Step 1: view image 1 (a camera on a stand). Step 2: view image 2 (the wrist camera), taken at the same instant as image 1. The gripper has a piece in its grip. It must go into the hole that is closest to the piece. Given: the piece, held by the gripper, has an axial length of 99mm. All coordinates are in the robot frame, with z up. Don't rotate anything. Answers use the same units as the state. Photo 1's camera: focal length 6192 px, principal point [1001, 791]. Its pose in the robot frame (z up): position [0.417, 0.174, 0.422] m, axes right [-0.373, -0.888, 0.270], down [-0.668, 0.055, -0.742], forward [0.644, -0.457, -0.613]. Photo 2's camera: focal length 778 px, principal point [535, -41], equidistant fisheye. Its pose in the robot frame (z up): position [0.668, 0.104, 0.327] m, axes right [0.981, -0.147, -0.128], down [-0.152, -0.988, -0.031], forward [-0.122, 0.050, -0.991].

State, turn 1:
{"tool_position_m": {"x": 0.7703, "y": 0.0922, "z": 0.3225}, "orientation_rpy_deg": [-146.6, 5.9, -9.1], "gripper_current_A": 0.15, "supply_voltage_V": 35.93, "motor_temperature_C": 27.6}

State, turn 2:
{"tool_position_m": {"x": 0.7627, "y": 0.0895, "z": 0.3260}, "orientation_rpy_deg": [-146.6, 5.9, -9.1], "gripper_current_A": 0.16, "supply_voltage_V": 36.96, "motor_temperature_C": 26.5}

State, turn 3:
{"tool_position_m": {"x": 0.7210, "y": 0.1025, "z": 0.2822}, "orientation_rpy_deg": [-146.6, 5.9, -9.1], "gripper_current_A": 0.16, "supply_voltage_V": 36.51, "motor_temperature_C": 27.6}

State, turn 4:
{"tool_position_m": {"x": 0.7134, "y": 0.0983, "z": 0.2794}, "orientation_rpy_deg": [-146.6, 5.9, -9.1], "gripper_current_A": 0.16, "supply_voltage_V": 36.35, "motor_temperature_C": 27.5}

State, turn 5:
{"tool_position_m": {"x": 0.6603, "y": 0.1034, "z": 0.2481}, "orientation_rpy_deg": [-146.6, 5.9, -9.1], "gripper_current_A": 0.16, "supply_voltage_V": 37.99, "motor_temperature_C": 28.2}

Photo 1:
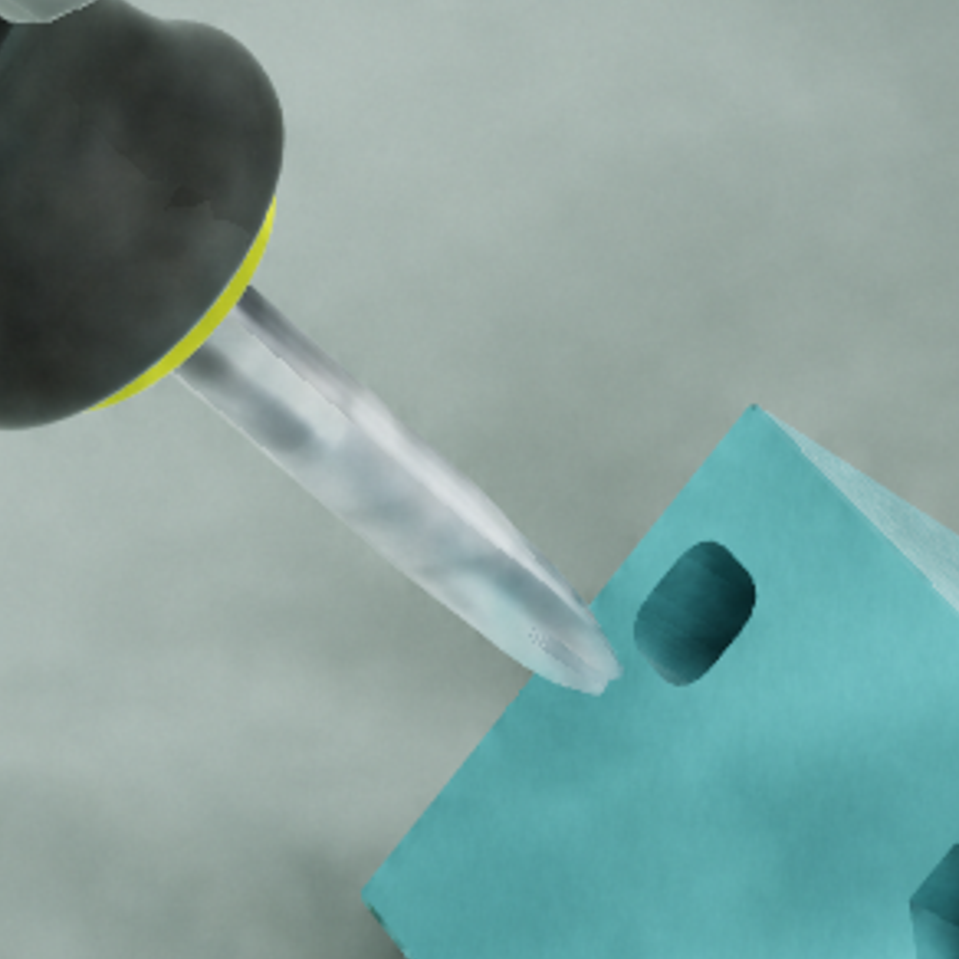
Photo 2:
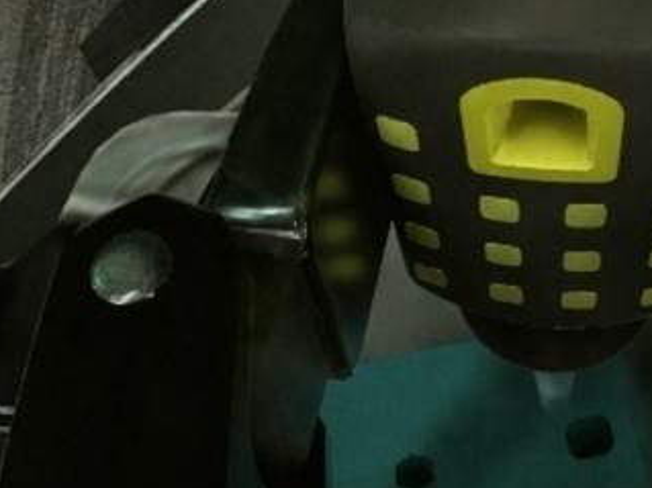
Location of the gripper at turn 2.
{"x": 0.7627, "y": 0.0895, "z": 0.3260}
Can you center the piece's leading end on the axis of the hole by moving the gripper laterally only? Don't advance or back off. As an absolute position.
{"x": 0.6652, "y": 0.1013, "z": 0.2513}
